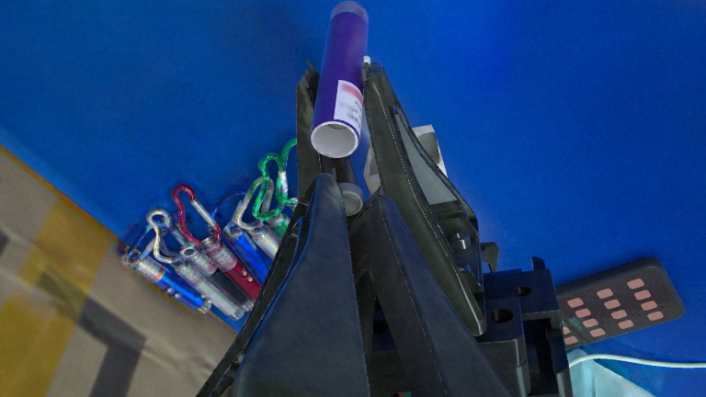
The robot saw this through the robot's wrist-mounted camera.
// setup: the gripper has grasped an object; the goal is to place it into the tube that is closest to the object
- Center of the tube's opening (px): [334, 139]
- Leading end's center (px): [345, 195]
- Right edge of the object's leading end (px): [363, 196]
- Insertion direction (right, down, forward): [0.05, -0.71, 0.70]
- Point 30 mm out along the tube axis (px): [325, 226]

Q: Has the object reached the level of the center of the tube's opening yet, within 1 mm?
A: No
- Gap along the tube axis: 16.7 mm
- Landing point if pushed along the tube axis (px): [349, 150]
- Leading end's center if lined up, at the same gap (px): [329, 185]

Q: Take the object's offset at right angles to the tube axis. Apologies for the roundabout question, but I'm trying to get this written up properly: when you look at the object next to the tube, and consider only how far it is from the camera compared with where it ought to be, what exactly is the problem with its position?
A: It's too far from the camera

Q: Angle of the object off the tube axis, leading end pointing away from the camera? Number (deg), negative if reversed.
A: +3

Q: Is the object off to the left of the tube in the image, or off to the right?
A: It's off to the right.
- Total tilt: 4°
